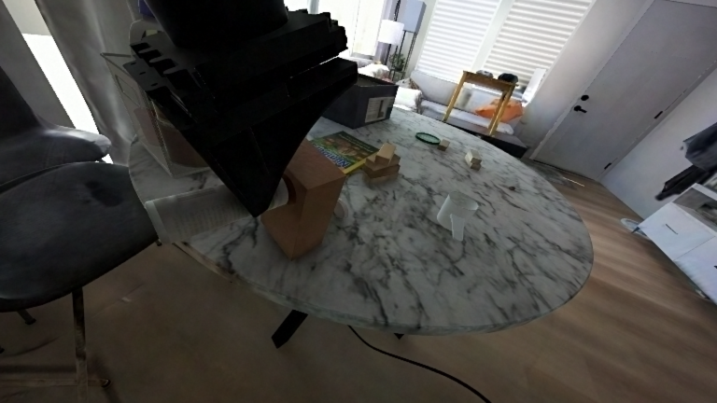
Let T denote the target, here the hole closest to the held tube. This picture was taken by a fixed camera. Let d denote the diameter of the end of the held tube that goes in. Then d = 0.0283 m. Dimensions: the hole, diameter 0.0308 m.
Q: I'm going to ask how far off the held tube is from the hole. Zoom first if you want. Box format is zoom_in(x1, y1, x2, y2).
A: zoom_in(120, 100, 320, 300)
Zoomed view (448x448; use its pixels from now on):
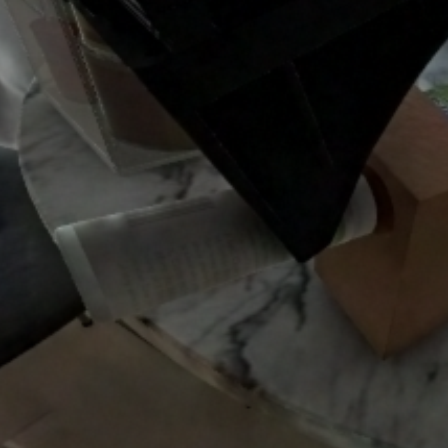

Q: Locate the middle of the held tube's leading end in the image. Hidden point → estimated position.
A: (356, 199)

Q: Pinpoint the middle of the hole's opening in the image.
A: (371, 201)

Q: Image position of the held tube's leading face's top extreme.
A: (344, 164)

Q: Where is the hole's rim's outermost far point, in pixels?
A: (355, 206)

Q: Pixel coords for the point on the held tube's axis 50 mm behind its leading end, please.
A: (209, 241)

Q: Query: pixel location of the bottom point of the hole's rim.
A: (385, 237)

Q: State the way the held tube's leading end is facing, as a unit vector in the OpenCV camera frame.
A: [0.67, -0.30, 0.68]

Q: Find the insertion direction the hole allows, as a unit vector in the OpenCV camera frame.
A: [0.66, -0.33, 0.67]

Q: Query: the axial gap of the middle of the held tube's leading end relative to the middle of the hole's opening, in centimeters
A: 0.6 cm

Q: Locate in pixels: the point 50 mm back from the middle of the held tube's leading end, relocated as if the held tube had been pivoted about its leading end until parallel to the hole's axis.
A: (211, 245)

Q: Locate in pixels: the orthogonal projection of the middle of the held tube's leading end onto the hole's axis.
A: (357, 205)

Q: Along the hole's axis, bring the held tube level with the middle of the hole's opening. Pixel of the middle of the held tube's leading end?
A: (370, 194)

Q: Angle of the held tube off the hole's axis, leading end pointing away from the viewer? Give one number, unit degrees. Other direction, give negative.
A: 0

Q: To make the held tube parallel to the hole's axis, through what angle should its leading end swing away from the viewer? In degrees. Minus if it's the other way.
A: 0

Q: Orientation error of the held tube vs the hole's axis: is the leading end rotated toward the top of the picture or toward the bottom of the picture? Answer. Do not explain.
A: Down

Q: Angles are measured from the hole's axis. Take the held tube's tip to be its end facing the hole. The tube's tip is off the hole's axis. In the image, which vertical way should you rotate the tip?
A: Up
